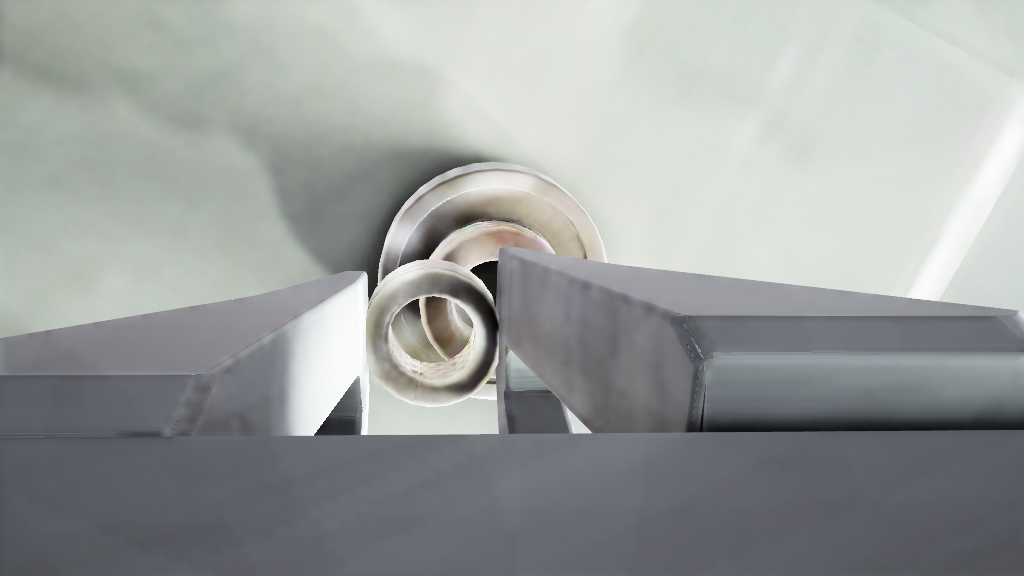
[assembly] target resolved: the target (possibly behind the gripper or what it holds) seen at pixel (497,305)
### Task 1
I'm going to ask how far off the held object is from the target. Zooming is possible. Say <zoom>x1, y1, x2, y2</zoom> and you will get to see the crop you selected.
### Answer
<zoom>130, 86, 620, 576</zoom>
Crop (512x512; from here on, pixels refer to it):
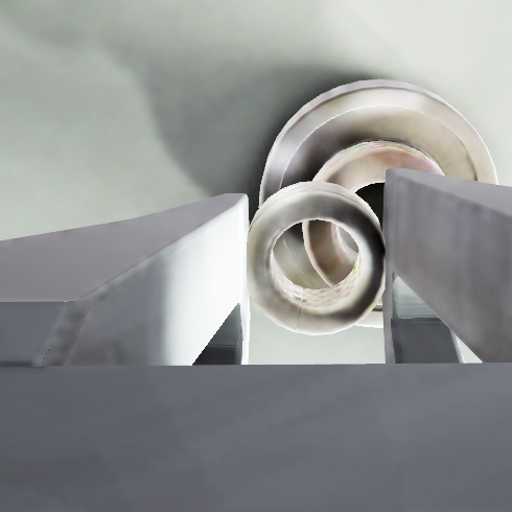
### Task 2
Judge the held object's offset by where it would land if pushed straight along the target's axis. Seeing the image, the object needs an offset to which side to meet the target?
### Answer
The right
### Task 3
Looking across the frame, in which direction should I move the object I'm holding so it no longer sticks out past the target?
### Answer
To the right.
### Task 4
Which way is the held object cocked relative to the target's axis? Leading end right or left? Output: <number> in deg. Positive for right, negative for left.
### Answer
-1
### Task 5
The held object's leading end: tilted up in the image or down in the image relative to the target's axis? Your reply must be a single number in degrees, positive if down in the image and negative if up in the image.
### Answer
0
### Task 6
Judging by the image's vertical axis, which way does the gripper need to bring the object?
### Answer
Up
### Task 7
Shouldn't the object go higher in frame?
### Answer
Yes
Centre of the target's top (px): [383, 228]
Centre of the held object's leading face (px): [315, 247]
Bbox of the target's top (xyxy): [302, 149, 464, 306]
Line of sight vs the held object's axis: 13°
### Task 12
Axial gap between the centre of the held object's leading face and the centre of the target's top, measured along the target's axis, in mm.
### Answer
Hard to tell from nearly end-on: about 0 to 6 mm. A side view would settle it.
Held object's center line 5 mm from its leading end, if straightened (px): [315, 258]
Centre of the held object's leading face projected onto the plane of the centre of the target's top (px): [315, 244]
